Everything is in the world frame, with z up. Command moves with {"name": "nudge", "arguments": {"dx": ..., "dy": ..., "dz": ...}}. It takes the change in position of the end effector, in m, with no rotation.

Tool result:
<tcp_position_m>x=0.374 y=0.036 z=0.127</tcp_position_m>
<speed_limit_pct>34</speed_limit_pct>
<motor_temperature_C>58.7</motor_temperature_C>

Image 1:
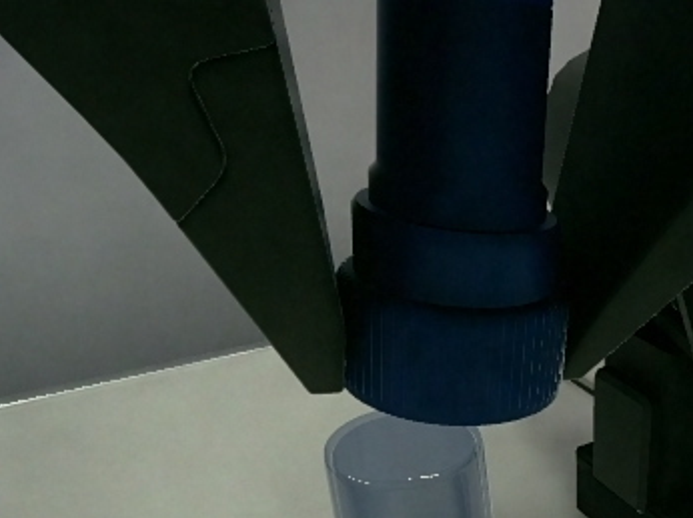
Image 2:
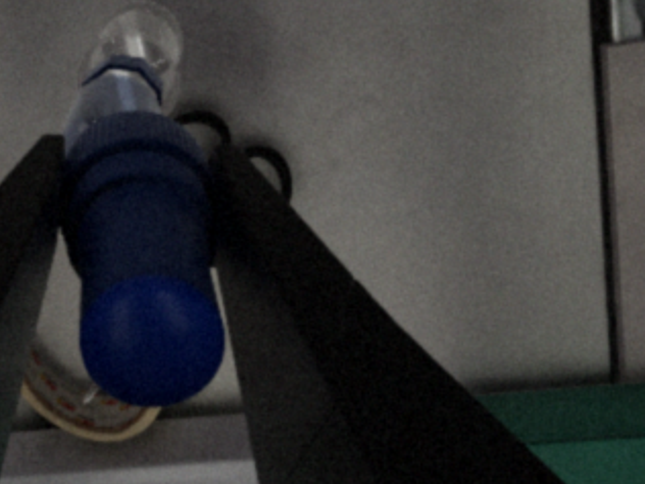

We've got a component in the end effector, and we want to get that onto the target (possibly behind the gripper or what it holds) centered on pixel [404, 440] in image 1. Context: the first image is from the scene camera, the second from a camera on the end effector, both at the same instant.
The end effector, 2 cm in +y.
{"name": "nudge", "arguments": {"dx": 0.000, "dy": 0.020, "dz": 0.000}}
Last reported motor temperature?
58.7 C
